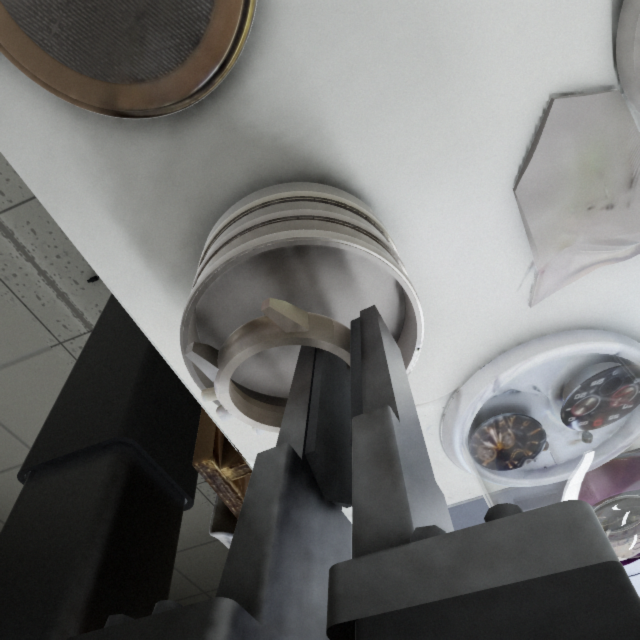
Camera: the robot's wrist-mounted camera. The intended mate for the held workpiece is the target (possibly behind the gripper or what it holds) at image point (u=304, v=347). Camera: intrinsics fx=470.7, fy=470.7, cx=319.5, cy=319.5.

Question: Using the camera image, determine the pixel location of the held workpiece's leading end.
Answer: (292, 364)

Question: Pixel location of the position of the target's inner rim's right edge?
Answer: (417, 339)

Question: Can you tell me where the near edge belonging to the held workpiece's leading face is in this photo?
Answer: (287, 308)

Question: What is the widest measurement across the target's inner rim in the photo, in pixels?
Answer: 230 px

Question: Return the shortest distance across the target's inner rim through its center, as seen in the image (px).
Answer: 180 px

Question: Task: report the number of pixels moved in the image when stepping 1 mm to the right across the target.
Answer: 3.6

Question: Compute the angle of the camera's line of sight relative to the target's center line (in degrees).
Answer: 39°

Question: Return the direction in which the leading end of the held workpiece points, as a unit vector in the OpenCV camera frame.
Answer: [-0.06, -0.67, 0.74]

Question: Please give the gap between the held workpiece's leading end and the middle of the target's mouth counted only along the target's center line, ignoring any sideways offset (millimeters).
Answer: 8 mm

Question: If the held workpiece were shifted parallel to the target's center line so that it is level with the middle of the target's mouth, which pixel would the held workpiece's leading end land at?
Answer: (291, 346)

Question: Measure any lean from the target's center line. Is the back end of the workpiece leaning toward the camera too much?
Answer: No

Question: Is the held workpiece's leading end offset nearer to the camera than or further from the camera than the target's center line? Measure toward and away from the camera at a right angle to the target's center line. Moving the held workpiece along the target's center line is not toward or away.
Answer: nearer

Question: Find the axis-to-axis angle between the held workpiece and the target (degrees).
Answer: 7°
